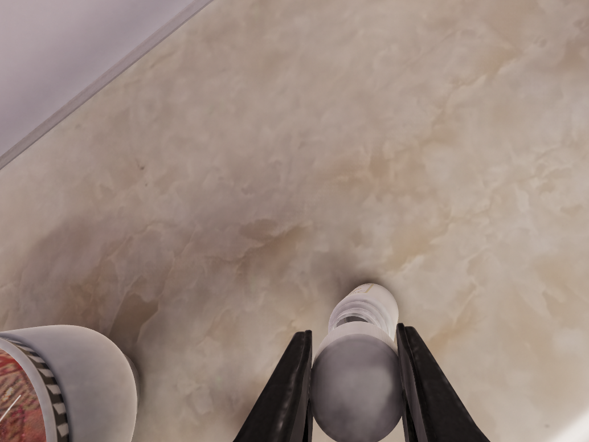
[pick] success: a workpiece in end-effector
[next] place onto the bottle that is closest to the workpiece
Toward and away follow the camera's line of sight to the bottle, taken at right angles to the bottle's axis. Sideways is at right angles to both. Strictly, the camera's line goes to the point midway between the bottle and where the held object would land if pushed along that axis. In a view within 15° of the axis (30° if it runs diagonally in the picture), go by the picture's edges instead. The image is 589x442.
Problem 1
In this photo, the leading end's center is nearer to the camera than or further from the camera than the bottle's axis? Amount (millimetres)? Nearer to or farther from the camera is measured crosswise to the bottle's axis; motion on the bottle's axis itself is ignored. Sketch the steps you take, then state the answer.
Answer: Leading end at [357, 368], bottle at [353, 342]
Gap along the axis ≈ 36.9 mm
Pushed straight on, it lands at [372, 332]
Its miss has a component of 19.0 px nearer to the camera
Scale that way ≈ 2.35 px/mm
Offset = 19.0 / 2.35 = 8.1 mm
Answer: nearer, 8.1 mm
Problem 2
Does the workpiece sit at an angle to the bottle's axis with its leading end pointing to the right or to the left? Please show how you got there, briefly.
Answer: Leading end at [357, 368]
10 mm back along its center line: [357, 384]
If it were straight, that would be at [351, 383]
The difference has a component of 6.2 px to the right
At about 3.63 px/mm, that's 6.2 / 3.63 = 1.7 mm
Its tail end leans asin(1.7 / 10) = 10° that way, so its leading end points to the left
Answer: left
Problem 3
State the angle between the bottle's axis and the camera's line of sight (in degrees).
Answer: 21 degrees
